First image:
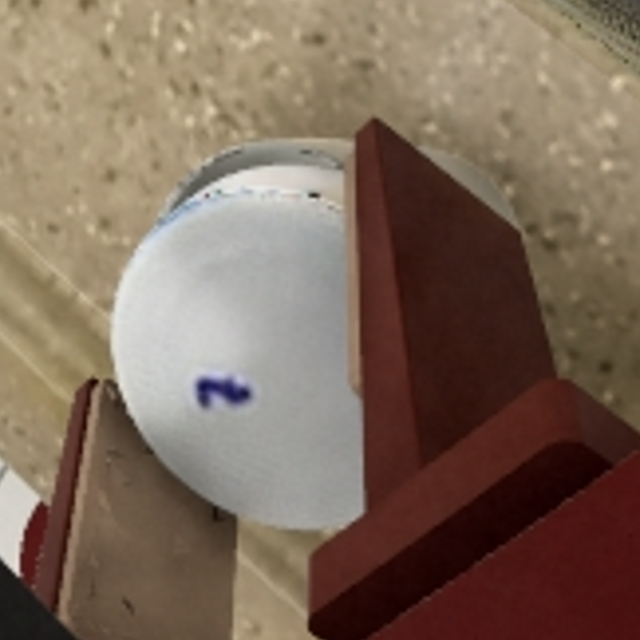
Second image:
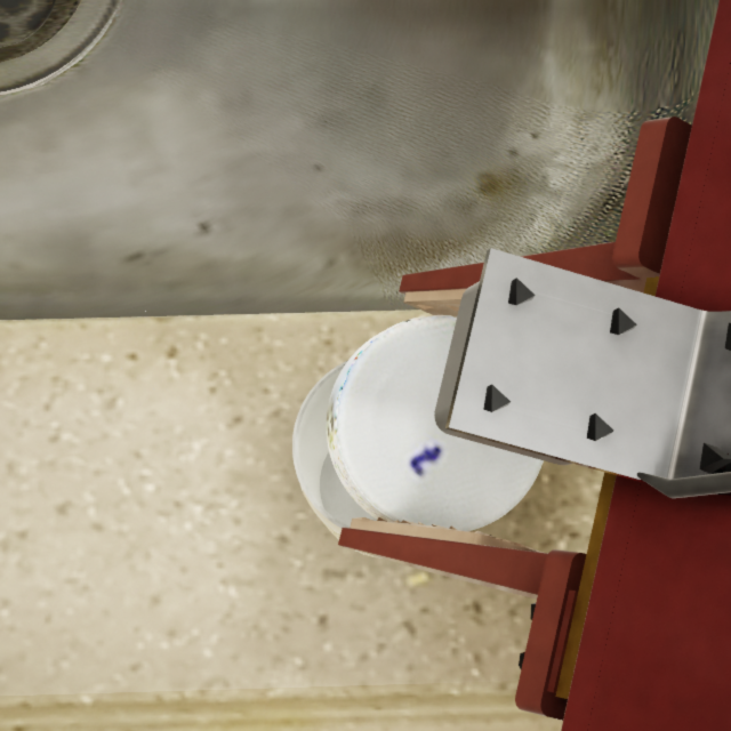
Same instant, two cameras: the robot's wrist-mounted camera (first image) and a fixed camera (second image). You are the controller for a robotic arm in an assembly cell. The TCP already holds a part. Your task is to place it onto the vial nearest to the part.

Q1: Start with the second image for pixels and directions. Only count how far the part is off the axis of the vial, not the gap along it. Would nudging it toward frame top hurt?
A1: Yes

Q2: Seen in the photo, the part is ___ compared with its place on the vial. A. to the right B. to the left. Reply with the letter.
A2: A

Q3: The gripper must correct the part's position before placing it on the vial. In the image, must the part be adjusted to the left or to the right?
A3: To the left

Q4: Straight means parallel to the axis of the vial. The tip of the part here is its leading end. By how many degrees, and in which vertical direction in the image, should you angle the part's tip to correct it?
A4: 6° down

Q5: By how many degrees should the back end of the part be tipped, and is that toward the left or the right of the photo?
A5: 12°, toward the left.
